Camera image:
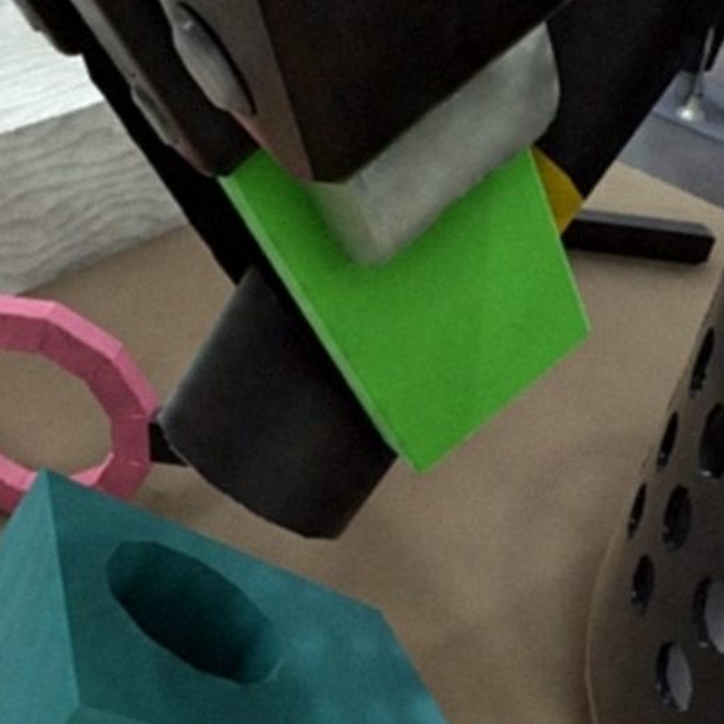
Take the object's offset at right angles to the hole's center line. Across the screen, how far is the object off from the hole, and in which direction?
4.3 mm to the left
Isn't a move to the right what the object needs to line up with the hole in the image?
Yes
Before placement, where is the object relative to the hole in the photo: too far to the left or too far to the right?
It's too far to the left.
